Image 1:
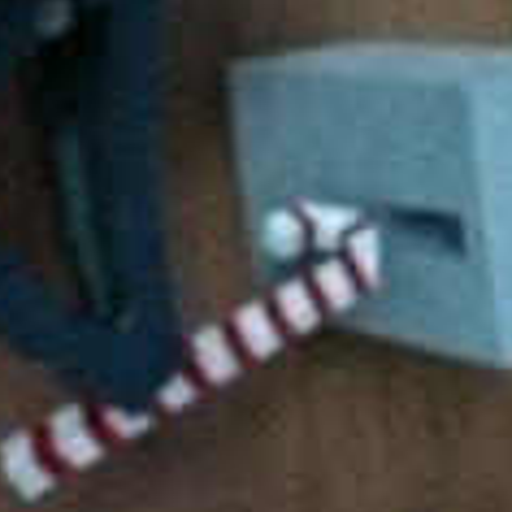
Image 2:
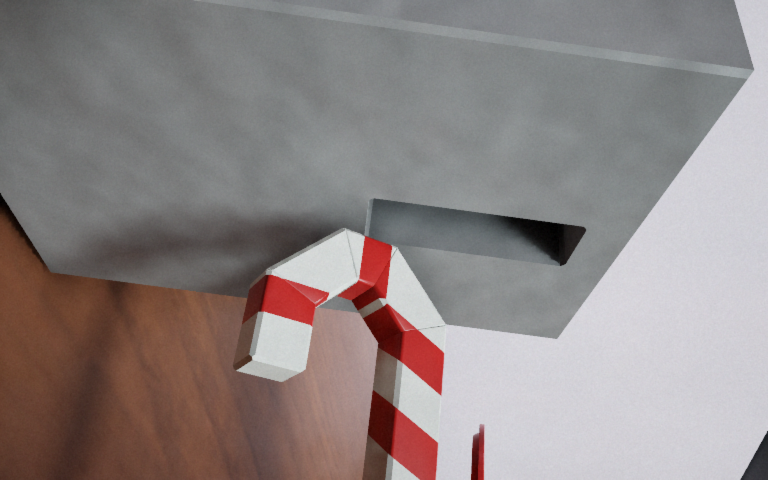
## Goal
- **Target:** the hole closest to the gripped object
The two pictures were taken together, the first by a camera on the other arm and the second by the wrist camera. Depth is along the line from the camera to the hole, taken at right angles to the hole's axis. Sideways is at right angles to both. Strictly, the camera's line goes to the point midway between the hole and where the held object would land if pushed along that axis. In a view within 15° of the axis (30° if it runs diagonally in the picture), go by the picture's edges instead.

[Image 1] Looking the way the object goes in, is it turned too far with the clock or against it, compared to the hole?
With it
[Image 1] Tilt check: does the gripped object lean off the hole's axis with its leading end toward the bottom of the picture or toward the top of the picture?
up
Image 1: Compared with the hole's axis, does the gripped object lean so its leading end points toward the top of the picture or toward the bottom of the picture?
up
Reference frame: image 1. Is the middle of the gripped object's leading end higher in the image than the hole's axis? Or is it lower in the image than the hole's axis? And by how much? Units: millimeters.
higher, 4 mm
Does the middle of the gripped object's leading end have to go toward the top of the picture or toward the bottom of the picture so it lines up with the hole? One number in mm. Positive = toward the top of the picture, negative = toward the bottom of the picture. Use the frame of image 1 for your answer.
-4
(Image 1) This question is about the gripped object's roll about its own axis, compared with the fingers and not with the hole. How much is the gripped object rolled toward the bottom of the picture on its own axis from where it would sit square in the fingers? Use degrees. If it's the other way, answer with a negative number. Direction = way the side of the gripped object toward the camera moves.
26.5
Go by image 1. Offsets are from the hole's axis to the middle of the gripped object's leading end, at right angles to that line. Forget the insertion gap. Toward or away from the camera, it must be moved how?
Toward the camera
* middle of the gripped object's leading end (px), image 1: (362, 231)
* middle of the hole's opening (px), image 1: (416, 230)
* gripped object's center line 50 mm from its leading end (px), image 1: (188, 323)
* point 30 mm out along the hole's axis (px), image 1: (314, 270)
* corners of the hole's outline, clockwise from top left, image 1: (369, 199), (462, 215), (468, 262), (375, 243)
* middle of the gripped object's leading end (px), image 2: (359, 245)
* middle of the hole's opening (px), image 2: (471, 233)
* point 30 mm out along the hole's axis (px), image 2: (463, 466)
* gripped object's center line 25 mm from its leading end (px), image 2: (332, 441)
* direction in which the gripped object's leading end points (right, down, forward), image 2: [0.11, -0.88, 0.46]
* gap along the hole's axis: 3 mm
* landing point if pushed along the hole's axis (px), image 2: (362, 225)
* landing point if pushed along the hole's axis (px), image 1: (372, 228)
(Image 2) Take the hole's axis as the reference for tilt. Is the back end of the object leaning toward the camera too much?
No
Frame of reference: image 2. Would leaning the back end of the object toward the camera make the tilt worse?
No
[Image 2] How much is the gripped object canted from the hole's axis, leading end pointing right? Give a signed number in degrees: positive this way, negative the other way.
0.4
